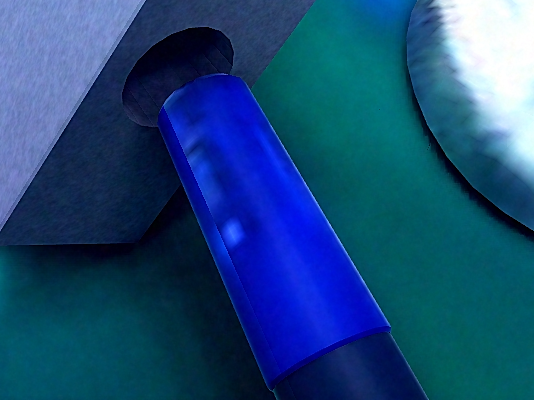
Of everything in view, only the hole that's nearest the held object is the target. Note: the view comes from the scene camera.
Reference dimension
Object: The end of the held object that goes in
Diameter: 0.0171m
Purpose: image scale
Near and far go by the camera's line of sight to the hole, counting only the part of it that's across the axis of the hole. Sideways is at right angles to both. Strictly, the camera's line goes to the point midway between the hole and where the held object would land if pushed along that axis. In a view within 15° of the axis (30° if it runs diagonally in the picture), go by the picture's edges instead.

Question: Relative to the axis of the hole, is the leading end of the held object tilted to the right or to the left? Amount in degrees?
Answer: right, 10°
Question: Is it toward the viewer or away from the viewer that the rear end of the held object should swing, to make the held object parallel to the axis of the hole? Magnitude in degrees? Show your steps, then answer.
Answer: If it were straight, the held object would be seen about 55° from end-on
It's seen about 60° from end-on
Its rear end leans 60 - 55 = 5° away from the viewer, so its leading end points toward the viewer
Final answer: toward, 5°
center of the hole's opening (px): (179, 79)
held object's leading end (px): (200, 101)
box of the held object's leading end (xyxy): [154, 69, 244, 131]
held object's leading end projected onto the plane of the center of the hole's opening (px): (181, 77)
